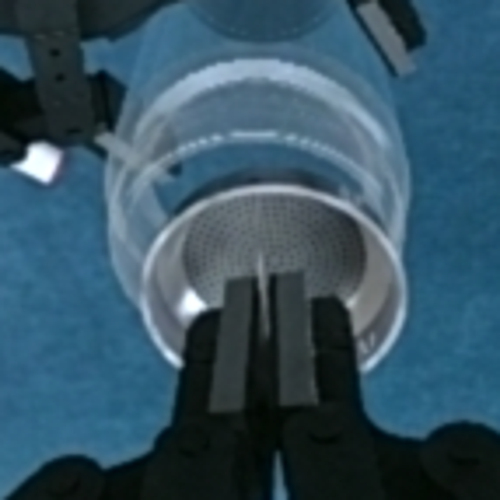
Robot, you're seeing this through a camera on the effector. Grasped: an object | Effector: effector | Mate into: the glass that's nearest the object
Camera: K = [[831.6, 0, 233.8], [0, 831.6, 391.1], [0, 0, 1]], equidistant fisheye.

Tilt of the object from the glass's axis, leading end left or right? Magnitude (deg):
1° right

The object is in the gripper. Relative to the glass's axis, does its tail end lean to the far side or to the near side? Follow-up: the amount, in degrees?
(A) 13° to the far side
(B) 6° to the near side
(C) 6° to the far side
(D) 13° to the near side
B

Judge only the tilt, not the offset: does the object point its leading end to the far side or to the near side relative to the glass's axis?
far side

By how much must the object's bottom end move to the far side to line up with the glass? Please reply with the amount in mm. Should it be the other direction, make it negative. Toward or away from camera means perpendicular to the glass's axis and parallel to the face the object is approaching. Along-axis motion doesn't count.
2

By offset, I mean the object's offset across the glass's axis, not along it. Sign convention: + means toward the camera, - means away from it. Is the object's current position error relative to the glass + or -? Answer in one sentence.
The error is +.
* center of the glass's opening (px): [255, 255]
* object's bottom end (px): [274, 260]
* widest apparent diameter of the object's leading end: 206 px
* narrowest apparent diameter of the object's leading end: 170 px
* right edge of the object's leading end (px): [377, 264]
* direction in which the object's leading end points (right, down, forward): [0.05, -0.68, 0.73]
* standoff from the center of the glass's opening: 4 mm
